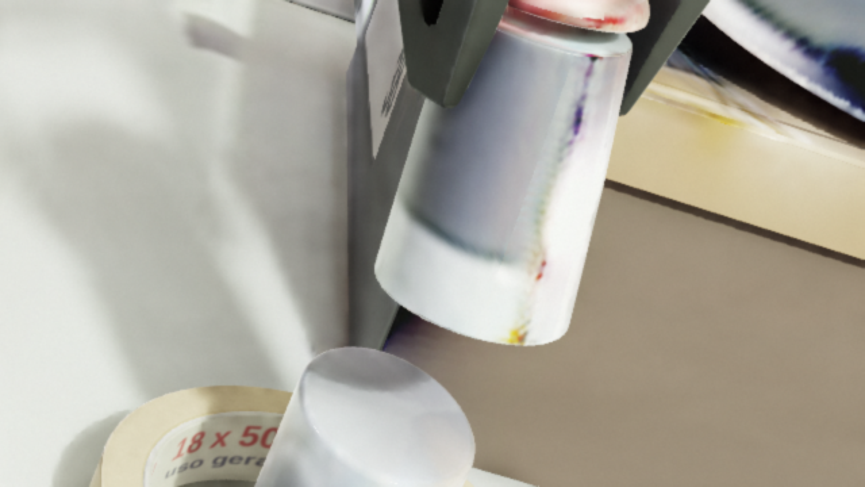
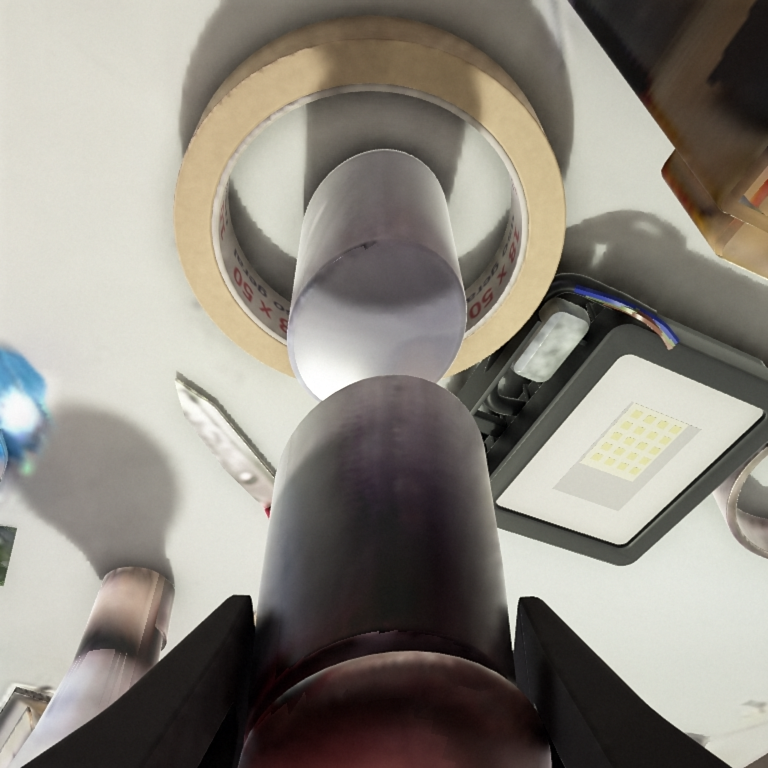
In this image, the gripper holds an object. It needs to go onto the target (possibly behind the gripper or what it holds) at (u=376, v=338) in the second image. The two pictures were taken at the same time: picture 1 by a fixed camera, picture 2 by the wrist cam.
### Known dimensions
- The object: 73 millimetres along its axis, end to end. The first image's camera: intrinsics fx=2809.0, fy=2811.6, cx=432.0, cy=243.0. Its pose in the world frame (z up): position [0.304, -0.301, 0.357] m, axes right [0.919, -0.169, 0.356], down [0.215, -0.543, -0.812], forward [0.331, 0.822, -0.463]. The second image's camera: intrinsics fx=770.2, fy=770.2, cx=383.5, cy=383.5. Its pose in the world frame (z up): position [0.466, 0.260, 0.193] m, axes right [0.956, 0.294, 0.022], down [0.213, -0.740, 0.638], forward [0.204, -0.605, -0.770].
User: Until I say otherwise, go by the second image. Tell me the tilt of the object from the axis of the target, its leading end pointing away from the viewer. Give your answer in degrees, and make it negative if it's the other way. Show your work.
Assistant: Leading end at (378, 486)
50 mm back along its center line: (379, 696)
If it were straight, that would be at (384, 743)
The difference has a component of 38.4 px toward the viewer
At about 3.51 px/mm, that's 38.4 / 3.51 = 10.9 mm
Its back end leans asin(10.9 / 50) = 13° that way, so its leading end points away from the viewer
=> +13

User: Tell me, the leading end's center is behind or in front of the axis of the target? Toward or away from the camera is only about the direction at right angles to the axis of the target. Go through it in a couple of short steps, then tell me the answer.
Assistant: The second image: leading end at (378, 486), target at (376, 338)
The first image: leading end at (471, 295), target at (389, 412)
Let g be the gap along the axis, d the offset away from the second image's camera, and s the offset to the right in the second image
s ≈ -0.1 mm
In the second image it looks 28.6 mm out along the axis: 0.59 g + 0.81 d = 28.6
In the first image it looks 28.1 mm out along the axis: 0.86 g - 0.39 d + 0.33 s = 28.1
Solving: g = 36.6 mm, d = 8.6 mm
=> Behind
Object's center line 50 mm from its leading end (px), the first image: (534, 60)
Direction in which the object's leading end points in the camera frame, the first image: [-0.24, 0.92, 0.31]
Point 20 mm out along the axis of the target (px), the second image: (377, 396)
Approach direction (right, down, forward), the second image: [-0.02, -0.64, 0.77]
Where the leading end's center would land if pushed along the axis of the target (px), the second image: (376, 368)
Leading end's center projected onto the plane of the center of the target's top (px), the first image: (406, 438)

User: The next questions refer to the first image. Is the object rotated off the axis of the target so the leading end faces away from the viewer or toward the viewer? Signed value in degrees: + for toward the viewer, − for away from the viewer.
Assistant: +9

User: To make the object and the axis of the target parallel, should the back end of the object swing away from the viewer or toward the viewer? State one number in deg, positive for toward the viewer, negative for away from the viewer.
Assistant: +9
